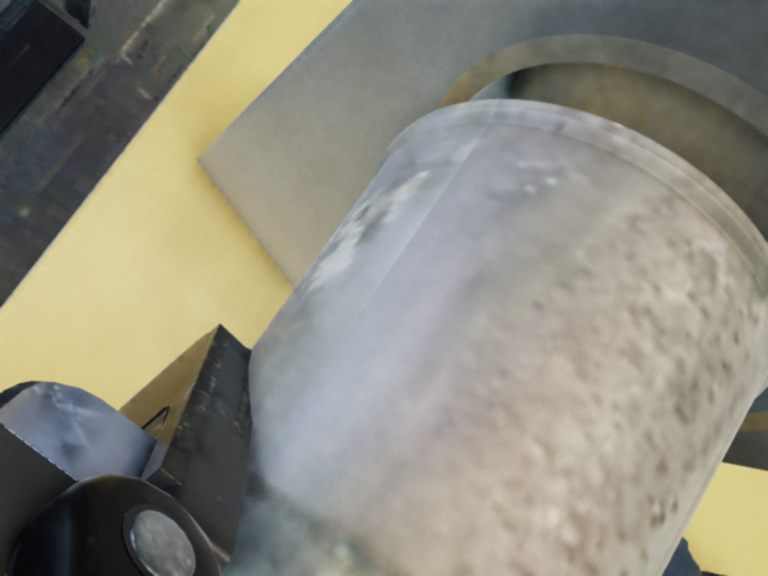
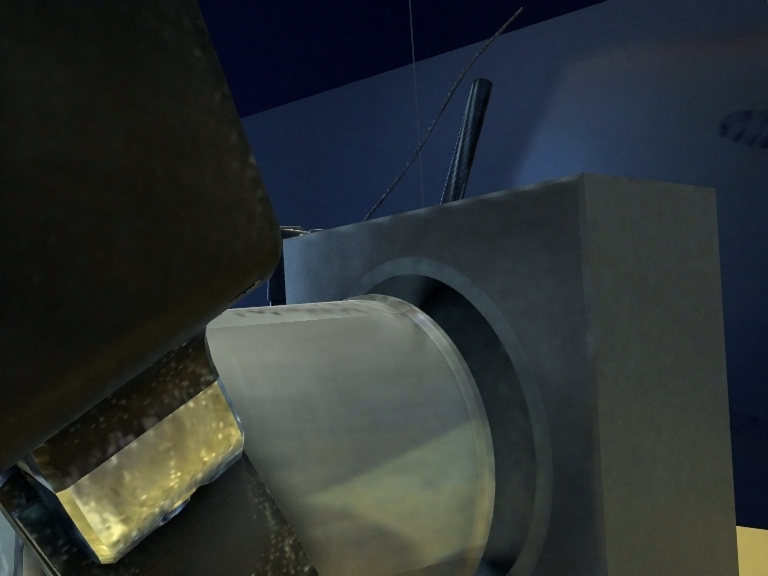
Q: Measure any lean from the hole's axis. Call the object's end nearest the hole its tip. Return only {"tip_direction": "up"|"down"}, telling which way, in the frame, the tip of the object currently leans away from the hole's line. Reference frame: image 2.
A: {"tip_direction": "down"}

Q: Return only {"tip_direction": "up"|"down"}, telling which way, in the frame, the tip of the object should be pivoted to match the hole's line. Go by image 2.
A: {"tip_direction": "up"}

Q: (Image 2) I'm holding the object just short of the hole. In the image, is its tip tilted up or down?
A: Down

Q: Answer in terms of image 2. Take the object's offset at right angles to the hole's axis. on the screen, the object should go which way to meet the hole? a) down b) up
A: b

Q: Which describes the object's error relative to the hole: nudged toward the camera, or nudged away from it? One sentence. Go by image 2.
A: It's nudged away from the camera.

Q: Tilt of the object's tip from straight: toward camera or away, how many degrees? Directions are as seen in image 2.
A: Away, 7.4°

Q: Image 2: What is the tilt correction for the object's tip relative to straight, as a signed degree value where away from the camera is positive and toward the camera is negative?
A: -7.4°

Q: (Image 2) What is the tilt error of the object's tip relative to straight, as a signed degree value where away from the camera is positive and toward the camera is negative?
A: +7.4°
